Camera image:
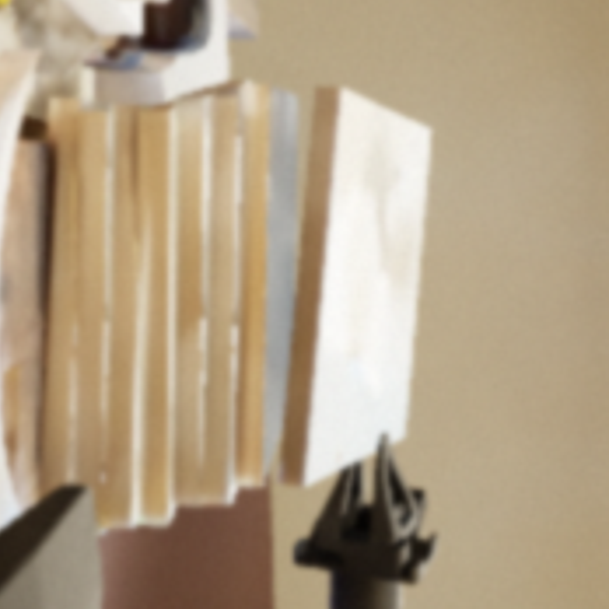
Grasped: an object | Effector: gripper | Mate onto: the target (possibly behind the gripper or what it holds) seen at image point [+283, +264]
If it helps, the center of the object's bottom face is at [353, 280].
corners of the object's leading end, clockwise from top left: [315, 85], [410, 128], [383, 434], [277, 483]
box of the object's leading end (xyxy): [277, 85, 410, 483]
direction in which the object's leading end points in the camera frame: [-0.96, -0.06, 0.28]
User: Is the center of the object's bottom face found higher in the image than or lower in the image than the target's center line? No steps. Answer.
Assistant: lower
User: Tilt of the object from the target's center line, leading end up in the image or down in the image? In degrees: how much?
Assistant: up, 4 degrees
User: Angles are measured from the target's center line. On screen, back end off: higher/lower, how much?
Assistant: Lower, 4°
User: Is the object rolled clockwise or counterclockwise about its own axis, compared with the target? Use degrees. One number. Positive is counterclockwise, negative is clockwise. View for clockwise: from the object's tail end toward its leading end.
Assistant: -6
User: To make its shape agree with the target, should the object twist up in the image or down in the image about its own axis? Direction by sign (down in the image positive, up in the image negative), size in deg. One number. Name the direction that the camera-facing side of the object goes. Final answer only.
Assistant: 6
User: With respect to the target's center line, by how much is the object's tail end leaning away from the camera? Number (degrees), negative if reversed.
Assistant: -16
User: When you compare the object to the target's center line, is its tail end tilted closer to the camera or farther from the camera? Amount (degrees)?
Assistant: closer, 16 degrees
